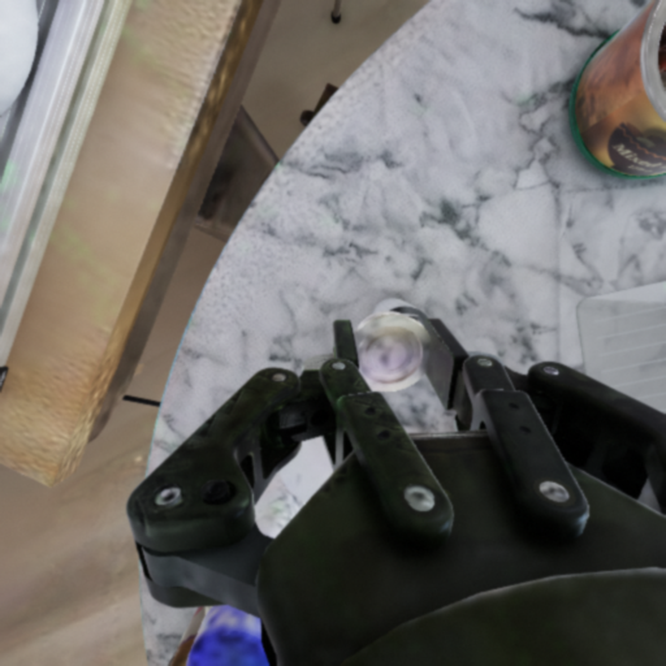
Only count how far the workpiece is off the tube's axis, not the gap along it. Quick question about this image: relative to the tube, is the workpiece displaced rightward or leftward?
It's displaced leftward.

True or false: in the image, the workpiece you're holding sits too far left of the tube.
True

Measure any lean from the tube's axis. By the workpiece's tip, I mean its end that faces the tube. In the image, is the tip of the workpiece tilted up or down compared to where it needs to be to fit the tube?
up

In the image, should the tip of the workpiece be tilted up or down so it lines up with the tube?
down

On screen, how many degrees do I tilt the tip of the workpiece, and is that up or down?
19°, down

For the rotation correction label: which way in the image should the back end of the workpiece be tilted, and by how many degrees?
Left, 5°

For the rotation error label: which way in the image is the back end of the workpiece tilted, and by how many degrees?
Right, 5°
